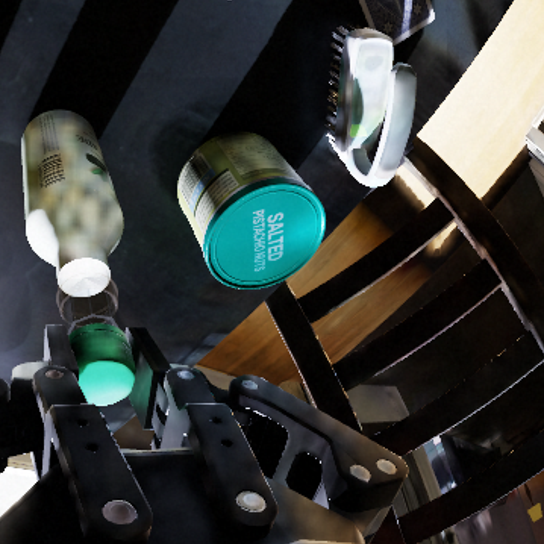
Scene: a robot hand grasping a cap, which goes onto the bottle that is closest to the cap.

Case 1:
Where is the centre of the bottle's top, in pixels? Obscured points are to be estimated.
(92, 332)

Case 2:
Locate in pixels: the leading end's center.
(95, 348)

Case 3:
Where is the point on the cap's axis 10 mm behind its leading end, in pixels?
(98, 368)

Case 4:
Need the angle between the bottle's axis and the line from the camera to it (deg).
51

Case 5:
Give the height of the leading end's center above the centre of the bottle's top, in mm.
10

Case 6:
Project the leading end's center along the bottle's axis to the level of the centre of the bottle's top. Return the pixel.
(92, 328)

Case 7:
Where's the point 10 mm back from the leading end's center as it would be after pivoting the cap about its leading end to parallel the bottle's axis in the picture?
(98, 371)

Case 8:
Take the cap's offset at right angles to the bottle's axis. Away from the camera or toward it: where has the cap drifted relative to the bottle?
Toward it

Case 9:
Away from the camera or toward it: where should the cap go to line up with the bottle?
Away from it

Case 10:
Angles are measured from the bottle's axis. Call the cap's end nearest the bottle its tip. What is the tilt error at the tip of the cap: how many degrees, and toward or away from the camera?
8° away from the camera

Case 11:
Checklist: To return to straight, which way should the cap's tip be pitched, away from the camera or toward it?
The tip should be pitched 8° toward the camera.
